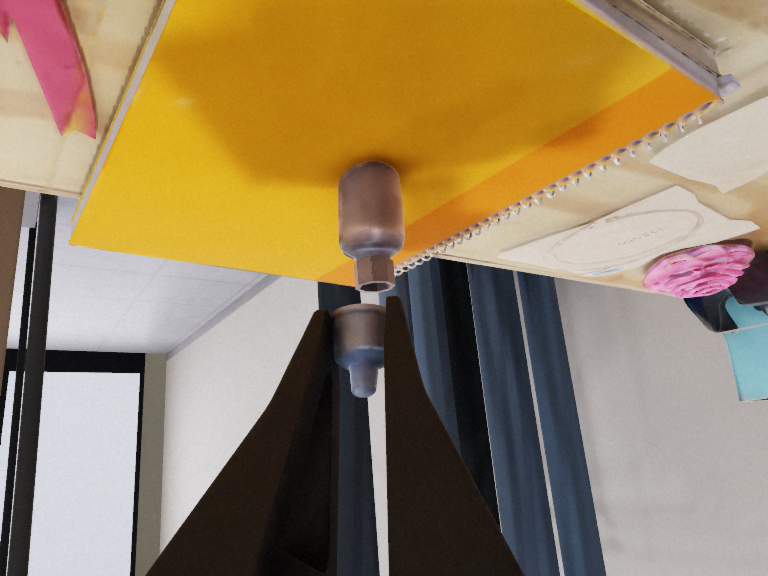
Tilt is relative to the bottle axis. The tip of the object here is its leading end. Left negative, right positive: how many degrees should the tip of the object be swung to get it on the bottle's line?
-2°
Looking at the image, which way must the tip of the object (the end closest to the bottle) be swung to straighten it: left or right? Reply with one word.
left
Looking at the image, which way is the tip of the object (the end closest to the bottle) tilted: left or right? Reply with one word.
right
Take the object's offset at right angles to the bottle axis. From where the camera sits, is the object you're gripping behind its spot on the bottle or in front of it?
In front
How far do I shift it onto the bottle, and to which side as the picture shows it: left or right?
4.6 mm to the right
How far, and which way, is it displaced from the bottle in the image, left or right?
4.6 mm left
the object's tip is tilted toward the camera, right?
no
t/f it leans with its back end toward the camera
true
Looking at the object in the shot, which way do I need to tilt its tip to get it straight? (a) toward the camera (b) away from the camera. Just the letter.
a
